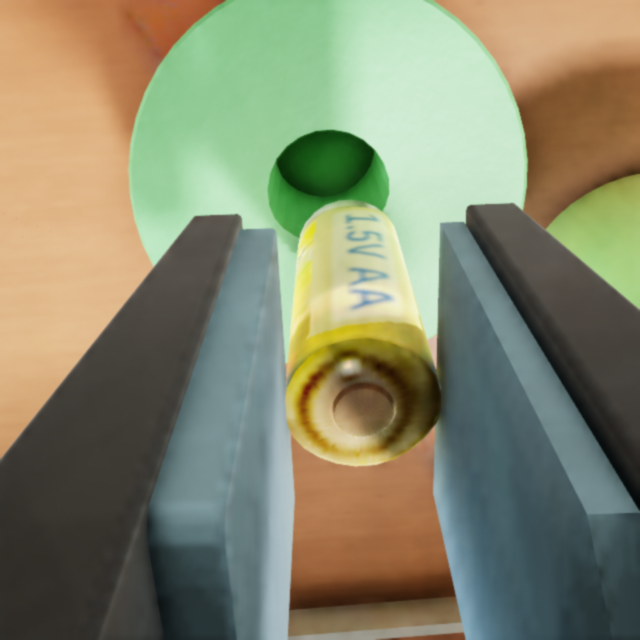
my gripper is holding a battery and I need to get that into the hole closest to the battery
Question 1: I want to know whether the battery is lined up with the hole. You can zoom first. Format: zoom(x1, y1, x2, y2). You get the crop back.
zoom(190, 90, 560, 460)
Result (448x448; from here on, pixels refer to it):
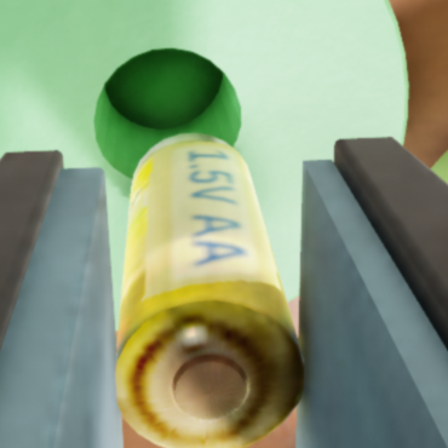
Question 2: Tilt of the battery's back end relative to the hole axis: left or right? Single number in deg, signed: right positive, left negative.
-0.9
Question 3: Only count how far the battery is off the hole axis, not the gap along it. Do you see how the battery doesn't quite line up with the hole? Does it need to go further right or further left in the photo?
It needs to go further left.
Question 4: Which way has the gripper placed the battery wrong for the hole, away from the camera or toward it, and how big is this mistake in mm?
Away from the camera, 8.0 mm.
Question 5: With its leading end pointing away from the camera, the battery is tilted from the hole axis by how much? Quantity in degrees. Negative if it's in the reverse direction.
-0.5
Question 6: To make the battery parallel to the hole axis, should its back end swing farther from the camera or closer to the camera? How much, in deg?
0.5° closer
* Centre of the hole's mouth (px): [167, 123]
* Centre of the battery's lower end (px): [191, 189]
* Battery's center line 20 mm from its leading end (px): [198, 255]
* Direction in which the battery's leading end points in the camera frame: [0.00, -0.41, 0.91]
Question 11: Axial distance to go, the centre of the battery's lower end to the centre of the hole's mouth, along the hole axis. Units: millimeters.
Unclear when looking along the axis: roughly 0 to 9 mm. A look from the side would settle it.
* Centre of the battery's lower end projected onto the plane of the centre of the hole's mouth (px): [191, 186]
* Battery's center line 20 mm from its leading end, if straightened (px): [201, 253]
